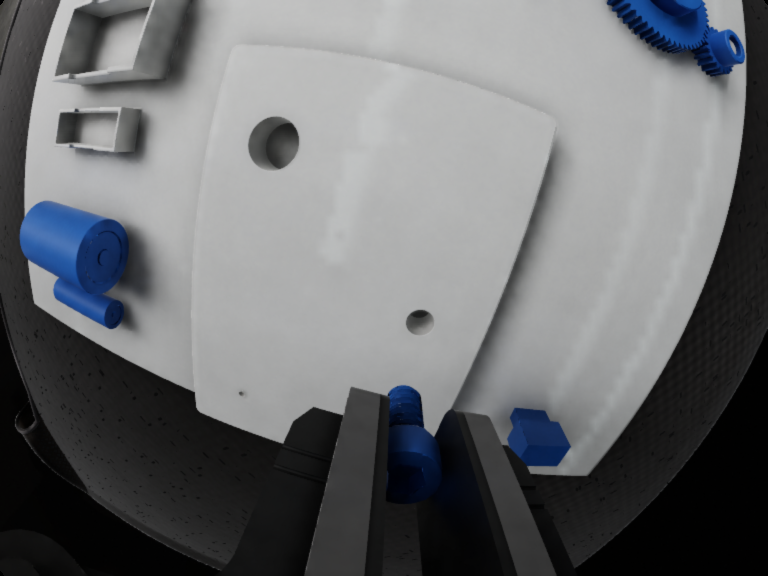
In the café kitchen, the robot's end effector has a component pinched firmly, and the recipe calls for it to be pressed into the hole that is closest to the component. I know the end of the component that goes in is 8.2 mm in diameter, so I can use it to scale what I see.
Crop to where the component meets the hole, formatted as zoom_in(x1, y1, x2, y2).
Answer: zoom_in(240, 210, 530, 500)
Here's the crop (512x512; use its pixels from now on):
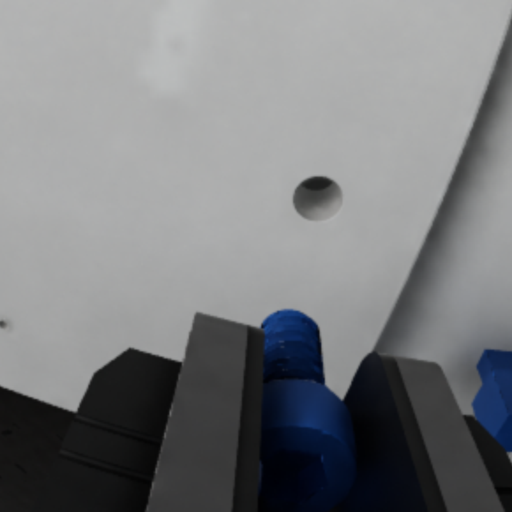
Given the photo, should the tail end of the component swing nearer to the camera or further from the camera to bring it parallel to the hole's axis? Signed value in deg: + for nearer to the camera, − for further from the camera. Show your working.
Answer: Leading end at x=289, y=334
20 mm back along its center line: x=289, y=425
If it were straight, that would be at x=286, y=446
The difference has a component of 19.9 px nearer to the camera
At about 5.92 px/mm, that's 19.9 / 5.92 = 3.4 mm
Its tail end leans asin(3.4 / 20) = 10° that way, so its leading end points further from the camera
Final answer: -10
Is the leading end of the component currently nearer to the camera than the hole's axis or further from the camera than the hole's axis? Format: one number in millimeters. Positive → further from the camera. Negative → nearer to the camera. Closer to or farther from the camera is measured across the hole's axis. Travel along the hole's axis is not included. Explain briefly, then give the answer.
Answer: Leading end at x=289, y=334, hole at x=318, y=199
Gap along the axis ≈ 33.7 mm
Pushed straight in, it lands at x=291, y=220
Its miss has a component of 19.4 px further from the camera
Scale that way ≈ 4.84 px/mm
Offset = 19.4 / 4.84 = 4.0 mm
Final answer: 4.0
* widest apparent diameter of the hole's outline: 49 px
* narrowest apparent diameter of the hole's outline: 44 px
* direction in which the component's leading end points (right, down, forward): [0.05, -0.17, 0.98]
